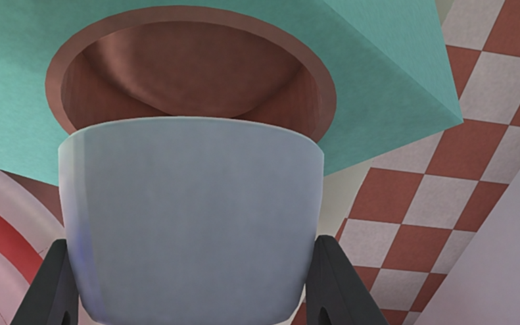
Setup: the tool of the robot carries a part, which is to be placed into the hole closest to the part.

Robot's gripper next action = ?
Tilt the part's rear end 16.2° nearer to the camera, pivoting on its leading end. Move the part 0.7 mm further from the camera. Then push it straight in.
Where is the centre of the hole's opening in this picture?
(191, 124)
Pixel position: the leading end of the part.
(192, 155)
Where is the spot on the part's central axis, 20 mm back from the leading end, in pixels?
(191, 237)
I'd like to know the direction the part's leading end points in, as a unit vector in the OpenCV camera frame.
[0.01, -1.00, 0.09]
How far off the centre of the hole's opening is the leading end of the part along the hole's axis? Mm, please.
9.4 mm
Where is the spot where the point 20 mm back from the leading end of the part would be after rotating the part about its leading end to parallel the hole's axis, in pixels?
(191, 232)
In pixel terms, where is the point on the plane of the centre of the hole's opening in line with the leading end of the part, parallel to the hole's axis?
(192, 122)
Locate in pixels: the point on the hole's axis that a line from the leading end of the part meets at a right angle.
(191, 157)
